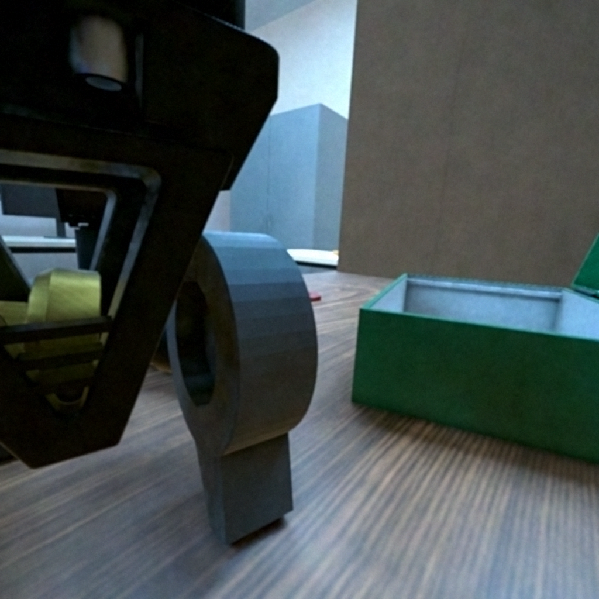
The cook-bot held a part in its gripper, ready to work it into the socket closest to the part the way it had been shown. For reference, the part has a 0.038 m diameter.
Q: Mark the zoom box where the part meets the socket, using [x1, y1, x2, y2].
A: [0, 160, 330, 490]
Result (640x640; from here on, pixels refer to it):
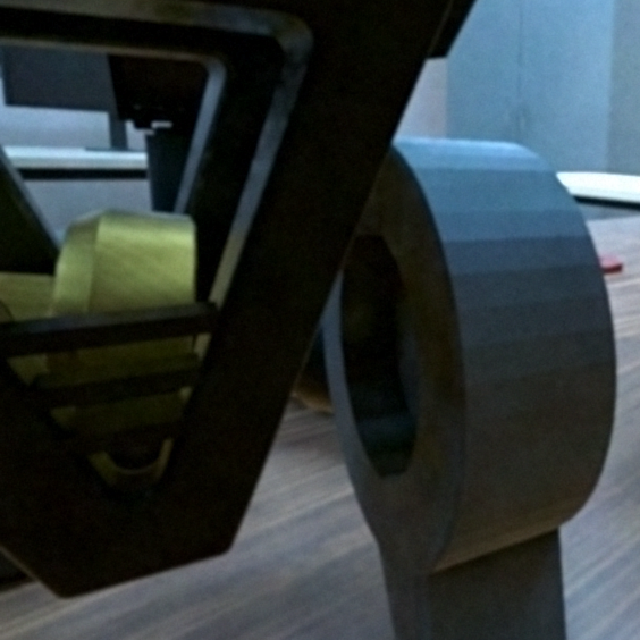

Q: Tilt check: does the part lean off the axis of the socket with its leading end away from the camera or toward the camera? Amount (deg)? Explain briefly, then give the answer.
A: Leading end at (176, 366)
10 mm back along its center line: (77, 366)
If it were straight, that would be at (77, 379)
The difference has a component of 0.3 px toward the camera
At about 0.82 px/mm, that's 0.3 / 0.82 = 0.4 mm
Its back end leans asin(0.4 / 10) = 2° that way, so its leading end points away from the camera
Answer: 2 degrees away

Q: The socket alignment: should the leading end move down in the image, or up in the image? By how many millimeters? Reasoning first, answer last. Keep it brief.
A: Leading end at (176, 366), socket at (372, 352)
Gap along the axis ≈ 26.8 mm
Pushed straight in, it lands at (384, 339)
Its miss has a component of 11.5 px up in the image
Scale that way ≈ 6.39 px/mm
Offset = 11.5 / 6.39 = 1.8 mm
Answer: 1.8 mm down

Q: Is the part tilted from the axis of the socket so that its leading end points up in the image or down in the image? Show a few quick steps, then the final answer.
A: Leading end at (176, 366)
10 mm back along its center line: (77, 366)
If it were straight, that would be at (77, 379)
The difference has a component of 12.1 px up in the image
At about 8.41 px/mm, that's 12.1 / 8.41 = 1.4 mm
Its back end leans asin(1.4 / 10) = 8° that way, so its leading end points down in the image
Answer: down

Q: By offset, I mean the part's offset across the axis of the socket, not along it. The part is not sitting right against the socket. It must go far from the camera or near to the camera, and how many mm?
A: Far from the camera, by 6.7 mm.

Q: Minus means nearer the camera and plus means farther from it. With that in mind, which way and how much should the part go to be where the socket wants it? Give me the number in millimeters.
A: +6.7 mm
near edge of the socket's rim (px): (417, 347)
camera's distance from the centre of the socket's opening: 10.8 cm
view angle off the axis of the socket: 74 degrees
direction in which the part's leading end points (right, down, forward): [0.81, 0.08, 0.58]
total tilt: 9 degrees
